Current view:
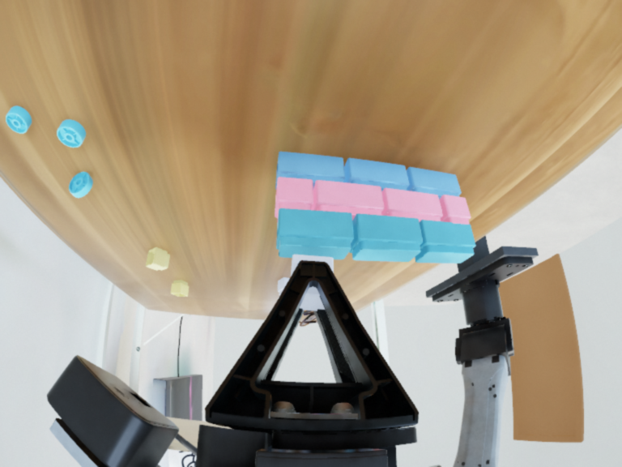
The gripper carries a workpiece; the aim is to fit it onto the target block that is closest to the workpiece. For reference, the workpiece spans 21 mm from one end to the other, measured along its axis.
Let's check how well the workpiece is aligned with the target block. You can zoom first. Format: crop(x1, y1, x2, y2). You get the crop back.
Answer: crop(250, 200, 380, 330)
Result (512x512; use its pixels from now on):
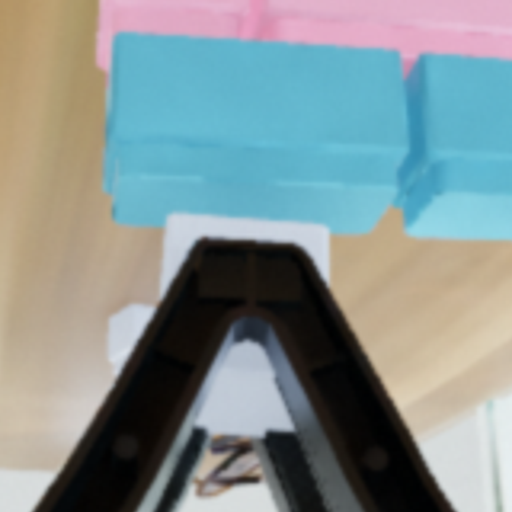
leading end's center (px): x=241, y=262
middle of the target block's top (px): x=252, y=208
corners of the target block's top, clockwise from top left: x=117, y=175, x=403, y=188, x=369, y=236, x=110, y=226
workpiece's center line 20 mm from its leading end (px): x=236, y=400
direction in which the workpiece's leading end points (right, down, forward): [0.03, -0.76, 0.64]
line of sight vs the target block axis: 67.6°
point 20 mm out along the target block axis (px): x=255, y=350
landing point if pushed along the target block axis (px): x=240, y=196

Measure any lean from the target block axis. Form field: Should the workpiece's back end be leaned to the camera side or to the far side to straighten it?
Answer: The back end should be leaned 14.0° to the far side.

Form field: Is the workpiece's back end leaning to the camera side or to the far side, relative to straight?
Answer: The back end leans 14.0° to the camera side.

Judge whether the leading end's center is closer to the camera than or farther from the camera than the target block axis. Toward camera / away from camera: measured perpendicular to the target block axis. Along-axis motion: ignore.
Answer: closer

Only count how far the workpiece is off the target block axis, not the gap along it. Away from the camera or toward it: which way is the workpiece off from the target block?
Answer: toward

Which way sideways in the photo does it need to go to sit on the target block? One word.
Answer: right

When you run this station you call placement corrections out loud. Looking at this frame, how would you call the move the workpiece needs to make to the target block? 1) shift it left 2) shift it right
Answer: 2

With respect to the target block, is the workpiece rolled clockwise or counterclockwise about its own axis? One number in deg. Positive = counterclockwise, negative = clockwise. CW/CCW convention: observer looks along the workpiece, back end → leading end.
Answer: 4.0

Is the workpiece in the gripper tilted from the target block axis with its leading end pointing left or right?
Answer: right

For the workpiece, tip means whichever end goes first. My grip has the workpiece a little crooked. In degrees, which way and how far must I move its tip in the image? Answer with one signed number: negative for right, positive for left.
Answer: 2.6°

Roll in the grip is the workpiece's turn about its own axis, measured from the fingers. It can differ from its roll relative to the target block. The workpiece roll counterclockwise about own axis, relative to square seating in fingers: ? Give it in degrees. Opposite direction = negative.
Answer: 0.1
